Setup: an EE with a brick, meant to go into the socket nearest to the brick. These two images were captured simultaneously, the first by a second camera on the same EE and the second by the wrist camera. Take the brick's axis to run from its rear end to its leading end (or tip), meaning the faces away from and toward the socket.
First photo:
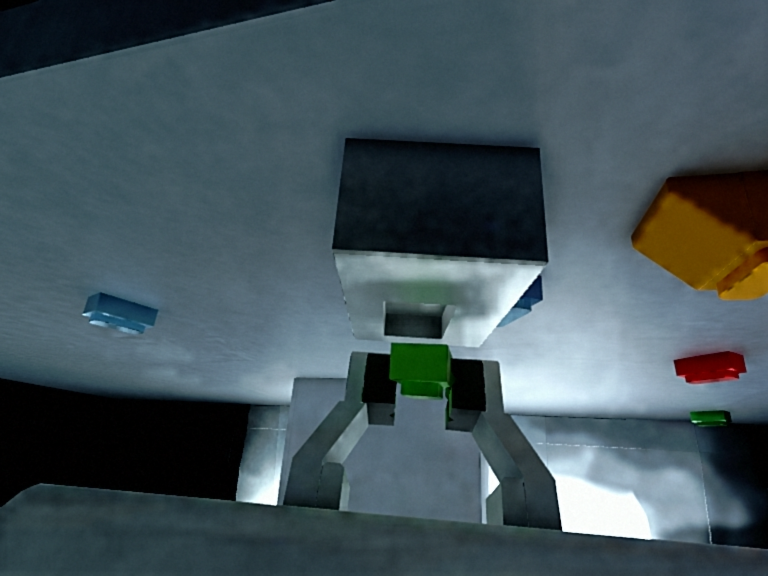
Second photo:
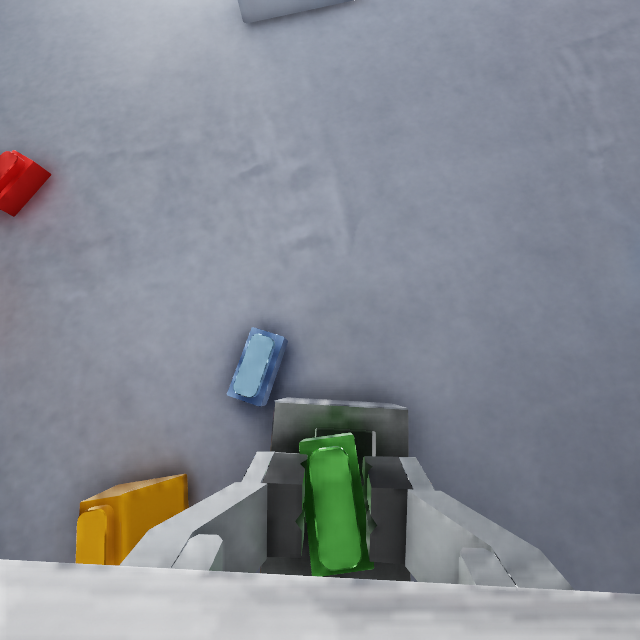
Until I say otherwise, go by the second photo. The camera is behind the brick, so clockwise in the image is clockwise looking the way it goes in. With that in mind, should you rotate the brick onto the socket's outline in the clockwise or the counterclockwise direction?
Rotate it in the clockwise direction.

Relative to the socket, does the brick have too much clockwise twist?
No.

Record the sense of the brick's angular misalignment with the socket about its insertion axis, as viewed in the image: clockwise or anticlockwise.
anticlockwise

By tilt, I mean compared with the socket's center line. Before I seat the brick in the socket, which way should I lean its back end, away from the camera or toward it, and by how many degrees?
Away from the camera, by 6 degrees.

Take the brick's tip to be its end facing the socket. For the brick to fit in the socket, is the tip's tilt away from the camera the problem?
Yes

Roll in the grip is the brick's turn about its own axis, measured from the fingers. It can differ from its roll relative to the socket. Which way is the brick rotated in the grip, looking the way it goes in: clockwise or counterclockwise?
counterclockwise

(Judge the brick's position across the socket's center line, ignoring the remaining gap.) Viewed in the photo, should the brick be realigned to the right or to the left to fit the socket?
Right

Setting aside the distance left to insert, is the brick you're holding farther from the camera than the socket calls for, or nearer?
Nearer

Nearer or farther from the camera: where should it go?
farther

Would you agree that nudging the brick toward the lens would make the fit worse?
Yes
